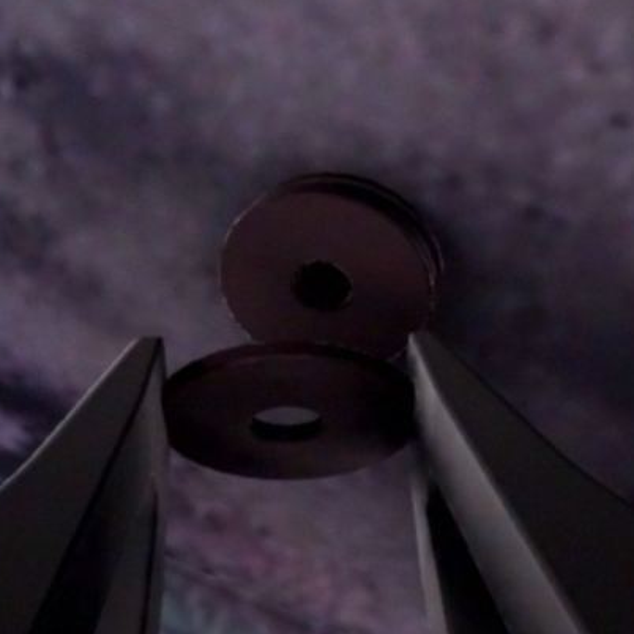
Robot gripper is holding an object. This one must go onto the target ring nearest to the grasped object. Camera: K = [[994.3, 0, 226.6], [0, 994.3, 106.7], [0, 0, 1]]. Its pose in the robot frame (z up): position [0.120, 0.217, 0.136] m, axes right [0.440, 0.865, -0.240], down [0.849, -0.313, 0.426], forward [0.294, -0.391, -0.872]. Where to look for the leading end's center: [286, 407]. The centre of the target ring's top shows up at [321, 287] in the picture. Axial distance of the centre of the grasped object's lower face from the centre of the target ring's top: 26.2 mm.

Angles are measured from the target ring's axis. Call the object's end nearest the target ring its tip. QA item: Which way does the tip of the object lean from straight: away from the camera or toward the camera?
The tip leans 18° toward the camera.
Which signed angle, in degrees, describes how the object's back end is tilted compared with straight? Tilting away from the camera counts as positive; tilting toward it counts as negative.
+18°
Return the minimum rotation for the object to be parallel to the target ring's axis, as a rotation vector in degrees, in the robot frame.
[2, -24, 0]
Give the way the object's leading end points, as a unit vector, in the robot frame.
[-0.40, -0.03, -0.91]
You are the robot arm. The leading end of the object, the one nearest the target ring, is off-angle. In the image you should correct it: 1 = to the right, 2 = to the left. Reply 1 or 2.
1
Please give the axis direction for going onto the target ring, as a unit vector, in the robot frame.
[0.00, 0.00, -1.00]
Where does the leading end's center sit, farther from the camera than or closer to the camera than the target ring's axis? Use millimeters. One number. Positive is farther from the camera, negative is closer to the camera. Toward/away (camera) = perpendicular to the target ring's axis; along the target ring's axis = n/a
-2.4
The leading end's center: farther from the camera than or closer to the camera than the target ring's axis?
closer
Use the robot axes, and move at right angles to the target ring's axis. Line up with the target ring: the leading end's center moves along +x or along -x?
+x
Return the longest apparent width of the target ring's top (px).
217
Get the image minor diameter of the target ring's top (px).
173
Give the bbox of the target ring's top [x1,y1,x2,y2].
[217, 194, 431, 373]
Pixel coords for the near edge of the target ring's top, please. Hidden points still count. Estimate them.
[346, 198]
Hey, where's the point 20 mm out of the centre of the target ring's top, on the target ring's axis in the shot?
[295, 386]
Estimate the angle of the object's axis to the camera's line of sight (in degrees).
63
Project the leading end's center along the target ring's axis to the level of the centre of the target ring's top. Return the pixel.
[323, 273]
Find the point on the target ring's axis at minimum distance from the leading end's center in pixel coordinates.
[285, 423]
